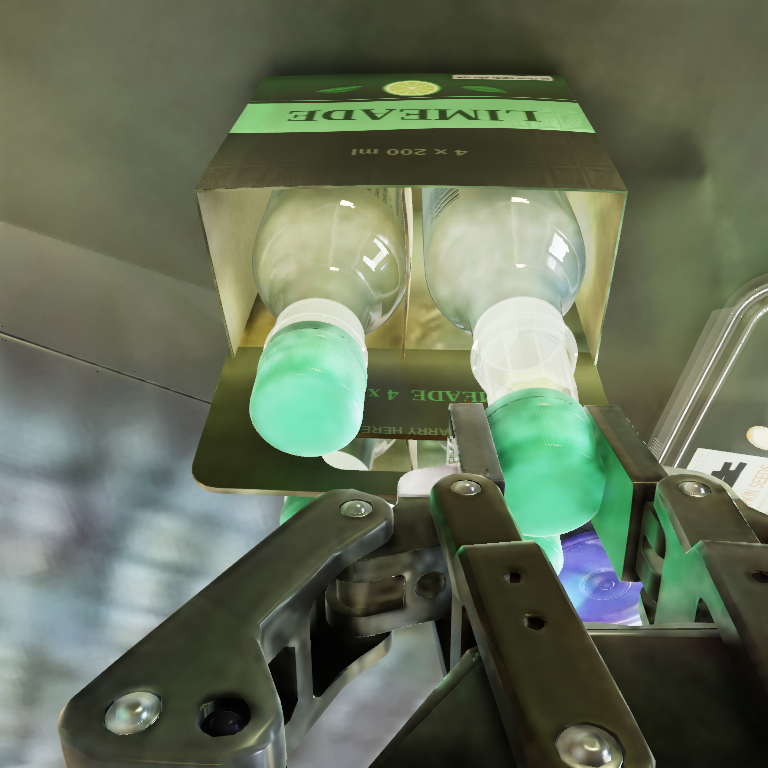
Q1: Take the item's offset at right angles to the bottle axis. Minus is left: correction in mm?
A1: 1.6 mm
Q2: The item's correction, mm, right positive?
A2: 1.6 mm
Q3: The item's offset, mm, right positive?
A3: -1.6 mm
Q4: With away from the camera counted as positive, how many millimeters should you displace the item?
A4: -4.7 mm
